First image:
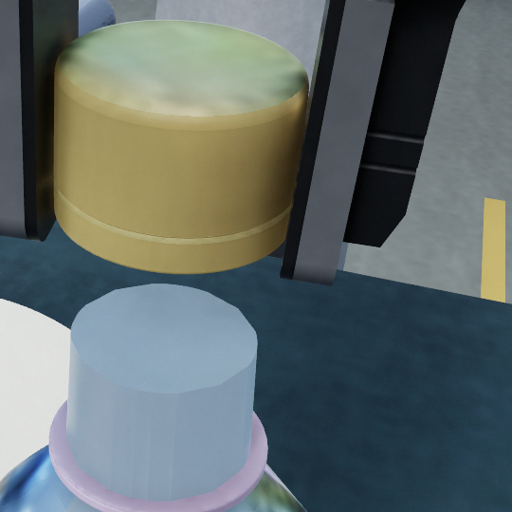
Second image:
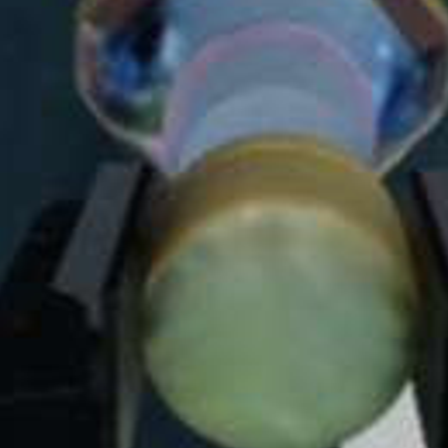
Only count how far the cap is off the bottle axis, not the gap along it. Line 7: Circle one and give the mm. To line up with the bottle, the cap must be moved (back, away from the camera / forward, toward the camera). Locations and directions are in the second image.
Forward, toward the camera, 2 mm
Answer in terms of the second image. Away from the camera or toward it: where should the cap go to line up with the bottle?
Toward it
